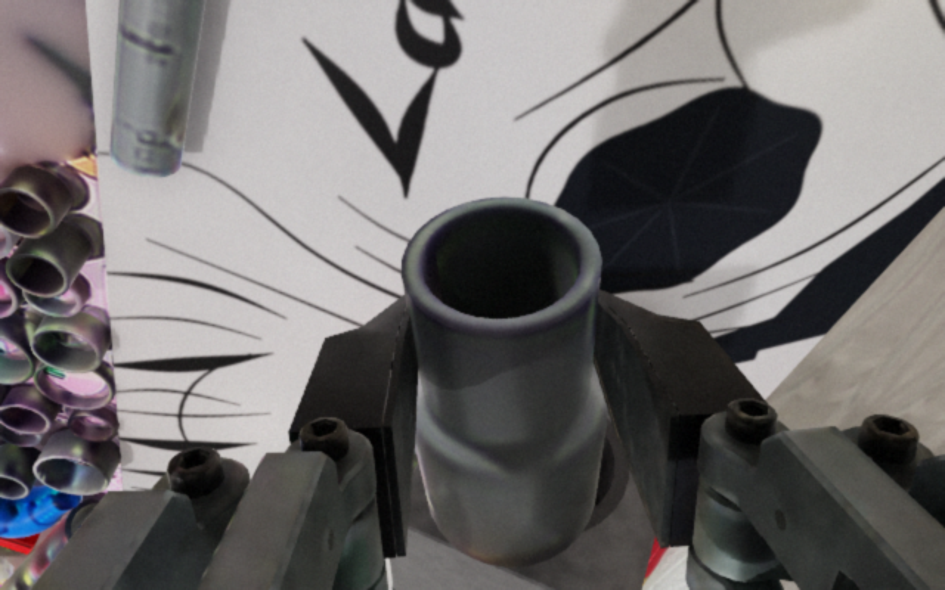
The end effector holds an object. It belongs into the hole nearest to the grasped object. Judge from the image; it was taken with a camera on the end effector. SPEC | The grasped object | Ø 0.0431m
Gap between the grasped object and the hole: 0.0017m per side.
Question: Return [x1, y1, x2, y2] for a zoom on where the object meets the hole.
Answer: [330, 80, 840, 590]
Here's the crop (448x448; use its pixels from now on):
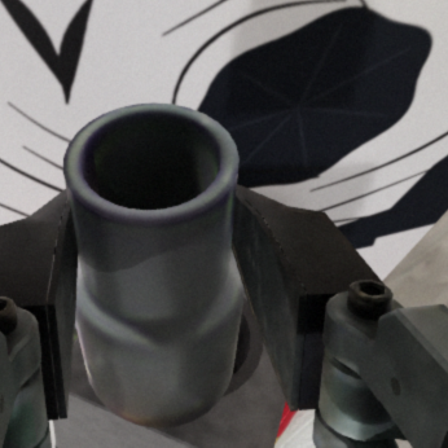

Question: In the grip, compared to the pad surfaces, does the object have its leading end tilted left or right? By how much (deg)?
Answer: 2 deg right

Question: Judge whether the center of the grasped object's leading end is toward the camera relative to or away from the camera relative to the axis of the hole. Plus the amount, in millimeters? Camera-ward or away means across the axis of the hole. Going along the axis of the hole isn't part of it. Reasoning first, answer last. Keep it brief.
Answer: Leading end at (158, 353), hole at (185, 329)
Gap along the axis ≈ 28.7 mm
Pushed straight in, it lands at (153, 402)
Its miss has a component of 77.4 px toward the camera
Scale that way ≈ 2.58 px/mm
Offset = 77.4 / 2.58 = 30.0 mm
=> 30.0 mm toward

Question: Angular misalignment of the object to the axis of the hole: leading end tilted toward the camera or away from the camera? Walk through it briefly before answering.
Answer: If it were straight, the object would be seen about 33° from end-on
It's seen about 28° from end-on
Its tail end leans 33 - 28 = 5° toward the camera, so its leading end points away from the camera
=> Away
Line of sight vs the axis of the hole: 35 deg
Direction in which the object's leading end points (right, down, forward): [0.07, 0.69, 0.72]
